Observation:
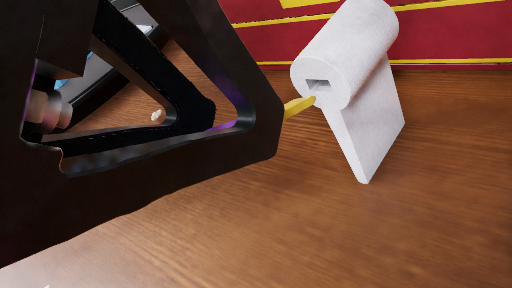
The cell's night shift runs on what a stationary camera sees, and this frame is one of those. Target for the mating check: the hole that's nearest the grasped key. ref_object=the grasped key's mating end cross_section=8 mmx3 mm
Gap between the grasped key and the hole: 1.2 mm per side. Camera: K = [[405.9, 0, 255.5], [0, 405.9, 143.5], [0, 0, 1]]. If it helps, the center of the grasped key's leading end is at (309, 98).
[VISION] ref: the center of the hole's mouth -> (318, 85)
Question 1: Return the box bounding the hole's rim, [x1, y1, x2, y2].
[304, 78, 333, 92]
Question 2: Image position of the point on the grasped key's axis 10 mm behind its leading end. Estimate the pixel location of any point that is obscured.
(291, 108)
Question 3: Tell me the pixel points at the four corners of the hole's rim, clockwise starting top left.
(304, 78), (328, 79), (333, 92), (310, 90)
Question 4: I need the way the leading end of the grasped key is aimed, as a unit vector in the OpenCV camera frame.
[0.67, -0.39, 0.63]
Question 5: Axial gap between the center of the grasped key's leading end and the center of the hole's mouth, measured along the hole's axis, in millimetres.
6.8 mm
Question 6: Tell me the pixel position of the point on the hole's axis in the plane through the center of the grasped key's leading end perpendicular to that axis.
(308, 98)
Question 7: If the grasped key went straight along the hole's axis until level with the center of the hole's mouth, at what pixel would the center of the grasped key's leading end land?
(319, 86)
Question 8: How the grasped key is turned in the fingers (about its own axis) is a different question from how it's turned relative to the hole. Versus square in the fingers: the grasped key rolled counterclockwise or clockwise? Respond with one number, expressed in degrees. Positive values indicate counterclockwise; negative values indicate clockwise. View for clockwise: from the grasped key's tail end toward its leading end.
9.7
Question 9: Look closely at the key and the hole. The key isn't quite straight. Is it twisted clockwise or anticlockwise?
anticlockwise
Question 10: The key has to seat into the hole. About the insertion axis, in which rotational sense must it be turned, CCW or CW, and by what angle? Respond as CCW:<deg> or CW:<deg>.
CW:12.1
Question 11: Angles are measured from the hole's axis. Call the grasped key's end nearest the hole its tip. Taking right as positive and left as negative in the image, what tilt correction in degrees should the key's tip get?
-15.2°
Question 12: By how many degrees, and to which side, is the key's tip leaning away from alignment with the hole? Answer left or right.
15.2 degrees, right
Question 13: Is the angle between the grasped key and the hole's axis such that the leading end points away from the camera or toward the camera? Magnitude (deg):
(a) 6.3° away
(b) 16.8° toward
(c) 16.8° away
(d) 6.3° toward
c
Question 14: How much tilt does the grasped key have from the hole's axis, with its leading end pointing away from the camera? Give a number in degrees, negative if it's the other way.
16.8
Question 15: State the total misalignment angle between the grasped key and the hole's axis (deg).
22.5
